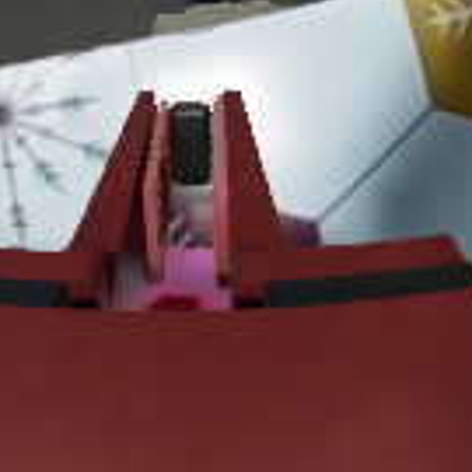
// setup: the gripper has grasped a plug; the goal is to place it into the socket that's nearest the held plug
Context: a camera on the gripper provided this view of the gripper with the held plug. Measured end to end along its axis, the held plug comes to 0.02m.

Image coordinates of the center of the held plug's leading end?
(192, 183)
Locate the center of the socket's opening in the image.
(178, 307)
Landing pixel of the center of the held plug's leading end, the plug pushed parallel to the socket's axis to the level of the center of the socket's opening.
(198, 314)
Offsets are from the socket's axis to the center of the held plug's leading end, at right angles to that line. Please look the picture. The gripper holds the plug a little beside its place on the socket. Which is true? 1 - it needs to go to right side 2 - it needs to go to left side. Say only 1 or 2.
2
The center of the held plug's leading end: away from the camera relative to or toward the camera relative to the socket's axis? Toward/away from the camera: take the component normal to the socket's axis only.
toward
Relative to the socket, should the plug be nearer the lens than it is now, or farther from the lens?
Farther
